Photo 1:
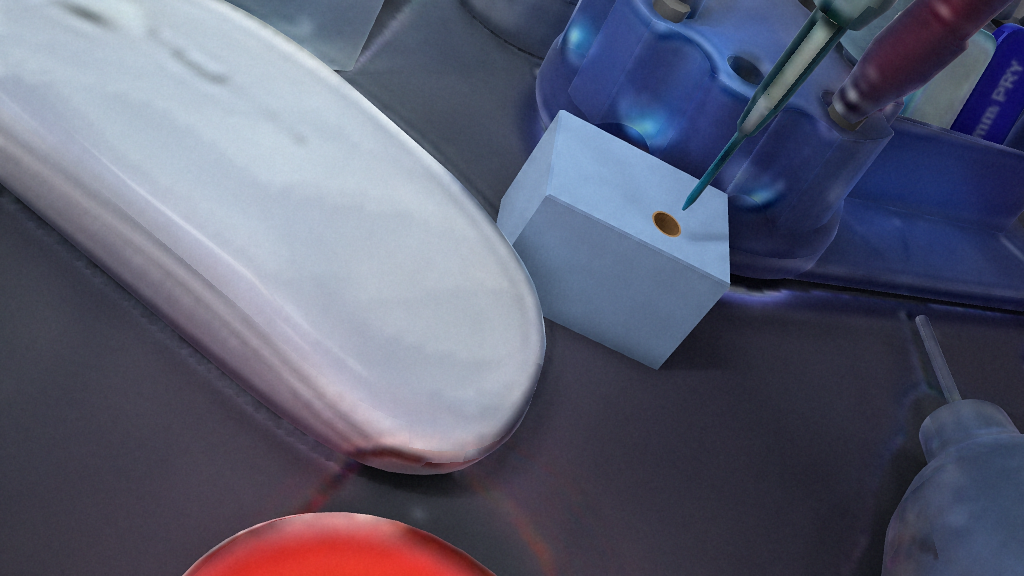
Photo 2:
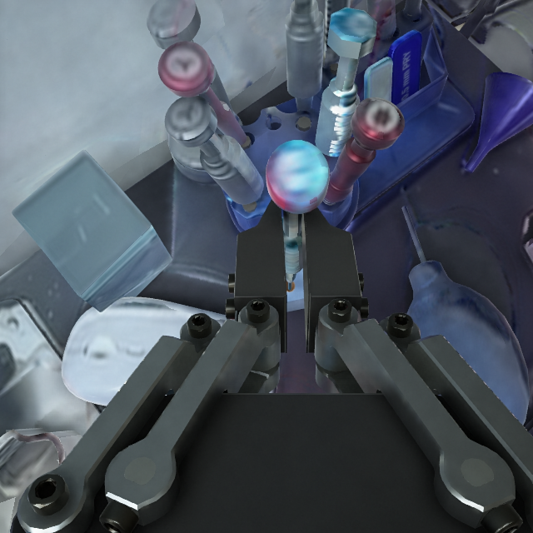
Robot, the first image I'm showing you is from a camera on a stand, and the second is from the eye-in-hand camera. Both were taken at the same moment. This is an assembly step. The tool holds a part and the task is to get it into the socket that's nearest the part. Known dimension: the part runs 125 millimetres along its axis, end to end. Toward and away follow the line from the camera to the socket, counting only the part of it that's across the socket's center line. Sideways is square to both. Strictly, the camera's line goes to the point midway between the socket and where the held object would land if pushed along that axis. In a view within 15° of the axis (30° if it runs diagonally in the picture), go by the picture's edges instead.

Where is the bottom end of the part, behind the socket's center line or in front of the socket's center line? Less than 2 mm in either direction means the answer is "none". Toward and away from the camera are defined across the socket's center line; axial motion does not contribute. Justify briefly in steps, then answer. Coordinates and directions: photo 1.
Photo 1: bottom at [683, 209], socket at [666, 224]
Photo 2: bottom at [289, 289], socket at [289, 285]
Let g be the gap along the axis, d the offset away from photo 1's camera, and s the offset to the right in photo 1
s ≈ 0.7 mm
In photo 1 it looks 3.6 mm out along the axis: 0.86 g + 0.51 d = 3.6
In photo 2 it looks -1.9 mm out along the axis: 0.25 g + 0.96 d - 0.09 s = -1.9
Solving: g = 6.3 mm, d = -3.6 mm
So: In front
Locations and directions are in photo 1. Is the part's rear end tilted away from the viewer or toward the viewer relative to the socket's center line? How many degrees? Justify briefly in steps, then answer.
If it were straight, the part would be seen about 60° from end-on
It's seen about 61° from end-on
Its rear end leans 61 - 60 = 1° away from the viewer, so its bottom points toward the viewer
So: Away, 1°
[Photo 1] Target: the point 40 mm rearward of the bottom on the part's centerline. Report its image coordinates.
[825, 24]
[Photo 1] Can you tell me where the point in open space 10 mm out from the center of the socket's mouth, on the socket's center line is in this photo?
[697, 184]
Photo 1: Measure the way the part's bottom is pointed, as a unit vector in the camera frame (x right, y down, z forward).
[-0.46, 0.66, 0.59]
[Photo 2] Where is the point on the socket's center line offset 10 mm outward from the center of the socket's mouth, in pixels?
[289, 280]
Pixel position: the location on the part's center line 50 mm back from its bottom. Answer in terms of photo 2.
[290, 256]
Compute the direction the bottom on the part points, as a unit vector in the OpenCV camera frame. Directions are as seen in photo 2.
[0.04, 0.31, 0.95]
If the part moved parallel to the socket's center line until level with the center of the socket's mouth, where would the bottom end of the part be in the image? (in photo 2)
[289, 292]
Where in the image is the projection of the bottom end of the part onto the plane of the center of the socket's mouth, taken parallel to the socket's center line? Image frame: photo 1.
[663, 234]
